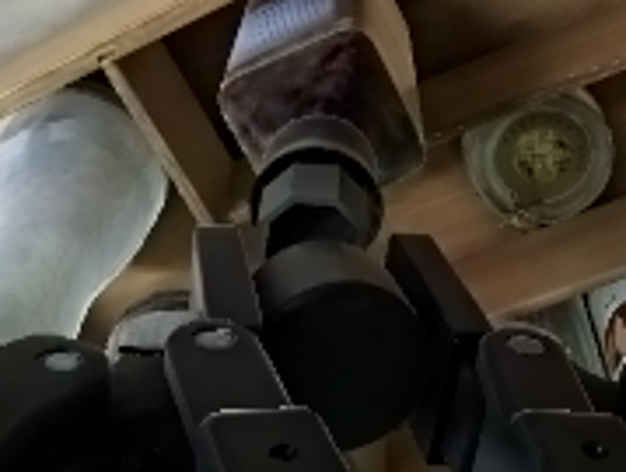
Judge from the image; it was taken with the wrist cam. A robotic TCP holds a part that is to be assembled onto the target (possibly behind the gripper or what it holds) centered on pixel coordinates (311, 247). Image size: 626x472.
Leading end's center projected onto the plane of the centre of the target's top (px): (326, 222)
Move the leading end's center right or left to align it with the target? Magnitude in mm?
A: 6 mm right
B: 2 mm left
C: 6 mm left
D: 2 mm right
B
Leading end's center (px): (318, 320)
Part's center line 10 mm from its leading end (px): (330, 348)
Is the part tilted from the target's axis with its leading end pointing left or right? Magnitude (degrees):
12 degrees left
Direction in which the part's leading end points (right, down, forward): [0.00, -0.42, 0.91]
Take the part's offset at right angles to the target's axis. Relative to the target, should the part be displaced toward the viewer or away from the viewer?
Away from the viewer
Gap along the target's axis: 32 mm
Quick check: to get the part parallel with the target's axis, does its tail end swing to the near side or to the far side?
Far side
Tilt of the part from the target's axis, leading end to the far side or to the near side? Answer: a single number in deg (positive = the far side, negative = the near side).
11
